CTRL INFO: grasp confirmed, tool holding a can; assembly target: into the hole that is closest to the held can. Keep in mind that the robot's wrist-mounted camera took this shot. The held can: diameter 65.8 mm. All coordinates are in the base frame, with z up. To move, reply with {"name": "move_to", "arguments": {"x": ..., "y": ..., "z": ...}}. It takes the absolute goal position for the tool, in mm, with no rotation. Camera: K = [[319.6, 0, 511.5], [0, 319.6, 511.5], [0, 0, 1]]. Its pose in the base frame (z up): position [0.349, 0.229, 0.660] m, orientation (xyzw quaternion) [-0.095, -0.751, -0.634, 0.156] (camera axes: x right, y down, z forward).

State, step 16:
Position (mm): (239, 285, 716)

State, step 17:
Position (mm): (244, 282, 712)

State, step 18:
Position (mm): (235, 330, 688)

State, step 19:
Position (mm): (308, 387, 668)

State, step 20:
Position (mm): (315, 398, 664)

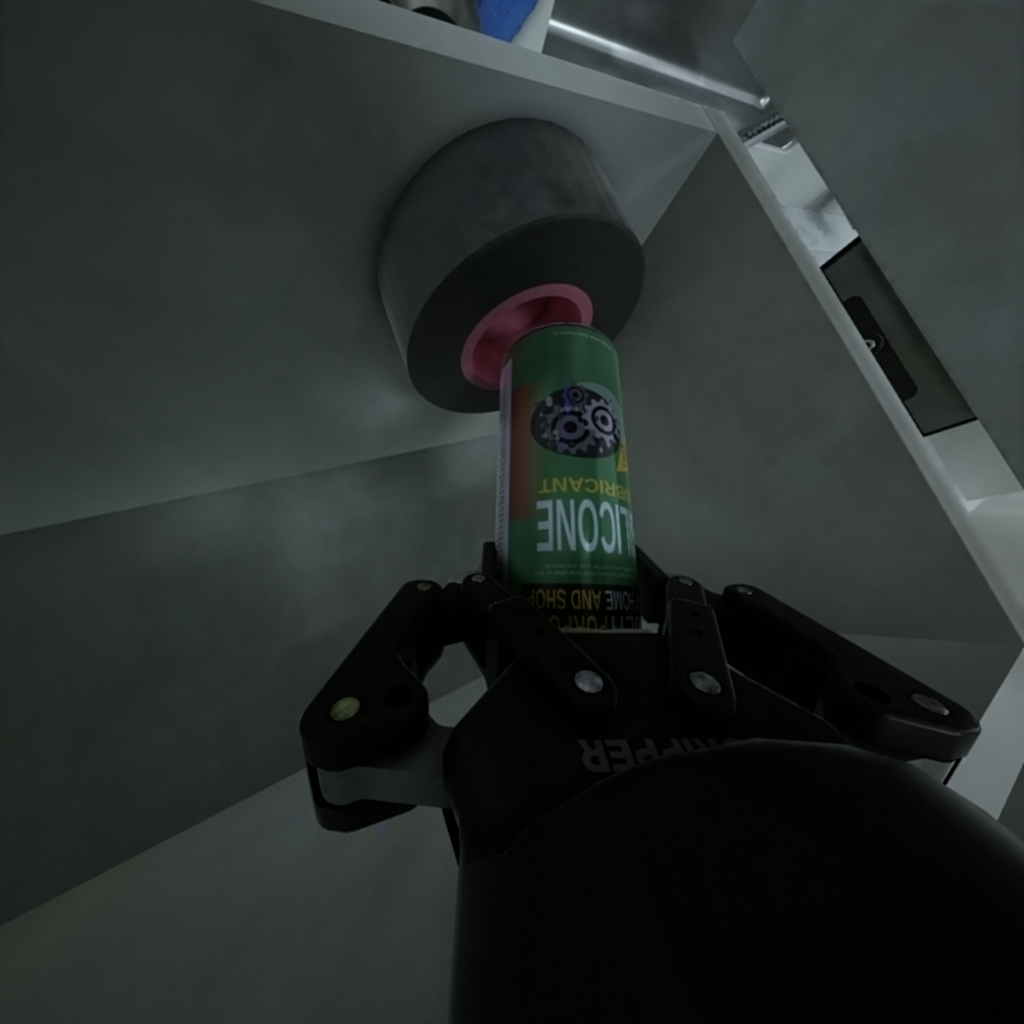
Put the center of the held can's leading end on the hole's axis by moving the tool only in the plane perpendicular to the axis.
{"name": "move_to", "arguments": {"x": 326, "y": 401, "z": 664}}
